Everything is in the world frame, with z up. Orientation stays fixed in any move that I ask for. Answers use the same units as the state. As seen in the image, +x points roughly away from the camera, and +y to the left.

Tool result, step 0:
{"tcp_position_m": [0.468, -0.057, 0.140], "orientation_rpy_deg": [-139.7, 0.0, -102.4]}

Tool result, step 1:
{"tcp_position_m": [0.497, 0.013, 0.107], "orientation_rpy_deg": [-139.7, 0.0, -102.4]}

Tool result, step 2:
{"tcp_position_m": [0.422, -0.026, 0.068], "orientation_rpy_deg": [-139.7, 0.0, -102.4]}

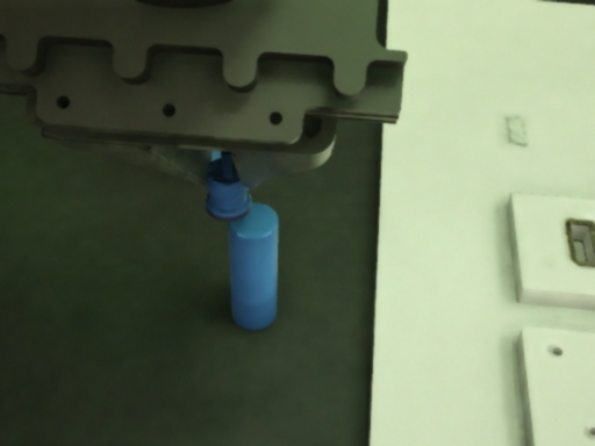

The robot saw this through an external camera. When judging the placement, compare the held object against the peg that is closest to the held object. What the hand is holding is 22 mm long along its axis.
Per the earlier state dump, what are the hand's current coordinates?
[0.422, -0.026, 0.068]
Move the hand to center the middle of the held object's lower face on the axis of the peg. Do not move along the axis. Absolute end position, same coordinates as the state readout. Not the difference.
[0.420, -0.034, 0.068]
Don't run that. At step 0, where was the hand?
[0.468, -0.057, 0.140]
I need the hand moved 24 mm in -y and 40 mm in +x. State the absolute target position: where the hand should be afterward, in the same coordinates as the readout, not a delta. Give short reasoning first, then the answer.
Now at [0.422, -0.026, 0.068]
Move by [0.040, -0.024, 0.000]
x: 0.422 + 0.040 = 0.462
y: -0.026 - 0.024 = -0.050
z: 0.068 + 0.000 = 0.068
Answer: [0.462, -0.050, 0.068]
